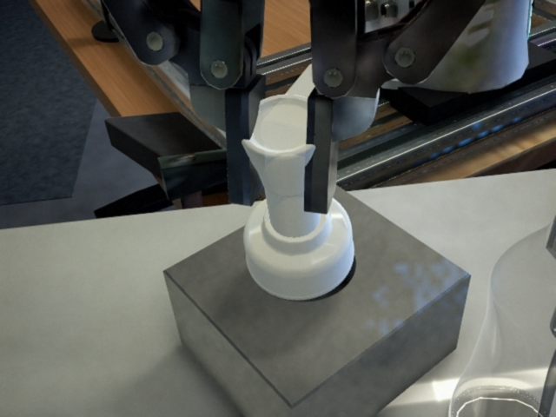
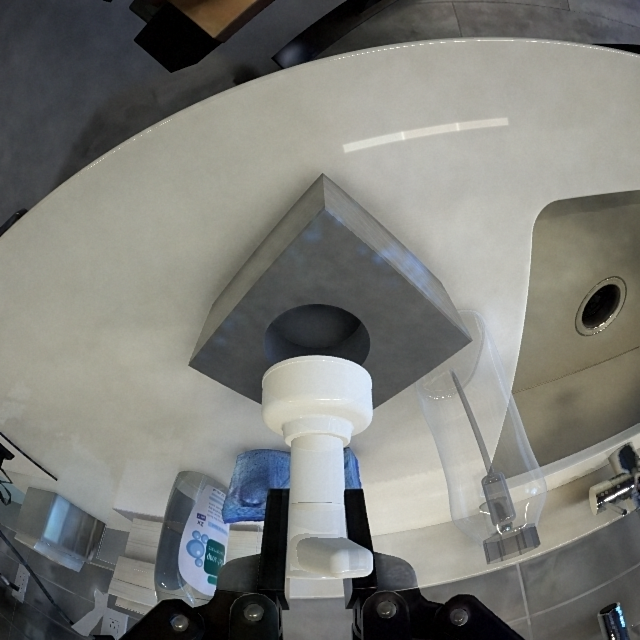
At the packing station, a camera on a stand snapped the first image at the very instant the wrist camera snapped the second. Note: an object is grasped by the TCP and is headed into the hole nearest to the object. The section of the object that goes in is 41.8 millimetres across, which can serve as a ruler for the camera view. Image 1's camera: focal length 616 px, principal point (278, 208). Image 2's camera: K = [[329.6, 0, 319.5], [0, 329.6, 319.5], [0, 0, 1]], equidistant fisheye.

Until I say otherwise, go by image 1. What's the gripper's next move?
Tilt the object's rear end 3° right and 12° farther from the camera, pivoting on its leading end. Move the object 1.4 mm right and 7.4 mm farther from the camera. Then slide it straight in.
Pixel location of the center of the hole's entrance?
(303, 262)
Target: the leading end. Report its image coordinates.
(299, 252)
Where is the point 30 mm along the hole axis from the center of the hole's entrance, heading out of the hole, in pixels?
(301, 206)
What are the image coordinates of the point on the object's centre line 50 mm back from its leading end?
(287, 167)
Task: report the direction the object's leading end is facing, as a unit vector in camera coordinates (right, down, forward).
[0.11, 0.61, 0.79]
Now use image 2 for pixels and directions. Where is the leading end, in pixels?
(316, 385)
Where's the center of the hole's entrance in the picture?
(316, 348)
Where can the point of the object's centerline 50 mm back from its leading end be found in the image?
(316, 517)
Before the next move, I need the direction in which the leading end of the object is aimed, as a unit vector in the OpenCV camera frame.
[0.00, -0.77, 0.64]
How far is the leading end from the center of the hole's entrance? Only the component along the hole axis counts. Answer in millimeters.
12.9 mm
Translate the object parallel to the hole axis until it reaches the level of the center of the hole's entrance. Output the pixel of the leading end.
(316, 361)
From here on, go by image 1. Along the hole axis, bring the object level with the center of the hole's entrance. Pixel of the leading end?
(301, 275)
